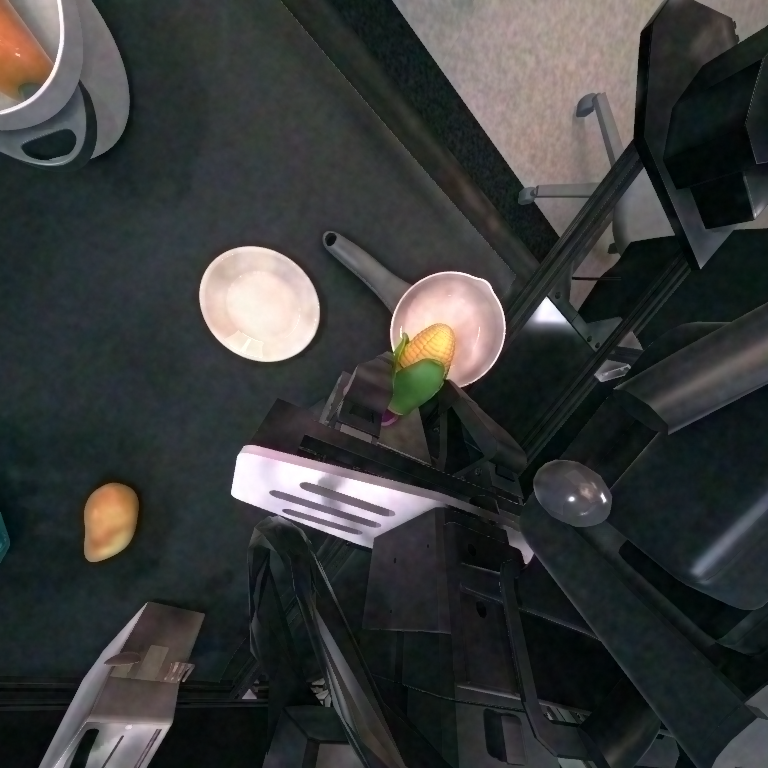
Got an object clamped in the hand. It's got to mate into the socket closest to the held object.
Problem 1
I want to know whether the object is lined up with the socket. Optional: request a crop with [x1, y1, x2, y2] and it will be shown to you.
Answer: [320, 290, 500, 470]
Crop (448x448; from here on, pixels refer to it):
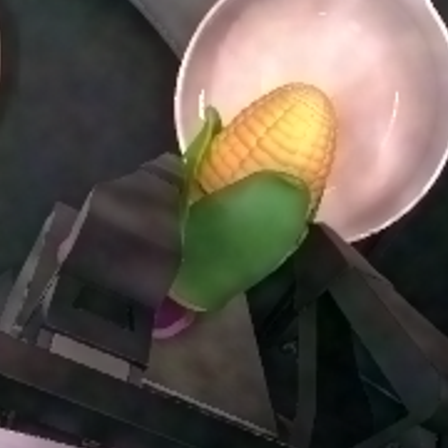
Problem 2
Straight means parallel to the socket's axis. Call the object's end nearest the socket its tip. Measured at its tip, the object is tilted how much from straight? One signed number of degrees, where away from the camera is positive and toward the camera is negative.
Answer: +2°
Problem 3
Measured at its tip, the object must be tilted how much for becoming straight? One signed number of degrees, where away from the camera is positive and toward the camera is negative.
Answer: -2°
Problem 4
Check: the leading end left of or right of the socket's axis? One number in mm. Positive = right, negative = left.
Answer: +17
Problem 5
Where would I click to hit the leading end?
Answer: (185, 288)
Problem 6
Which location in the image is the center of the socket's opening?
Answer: (129, 281)
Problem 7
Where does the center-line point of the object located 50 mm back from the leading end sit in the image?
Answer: (266, 169)
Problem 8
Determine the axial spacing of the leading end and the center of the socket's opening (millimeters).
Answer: 9 mm
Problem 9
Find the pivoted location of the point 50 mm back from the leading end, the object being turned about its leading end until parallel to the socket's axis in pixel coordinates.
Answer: (266, 167)
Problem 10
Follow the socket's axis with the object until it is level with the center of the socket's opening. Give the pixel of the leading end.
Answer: (172, 307)
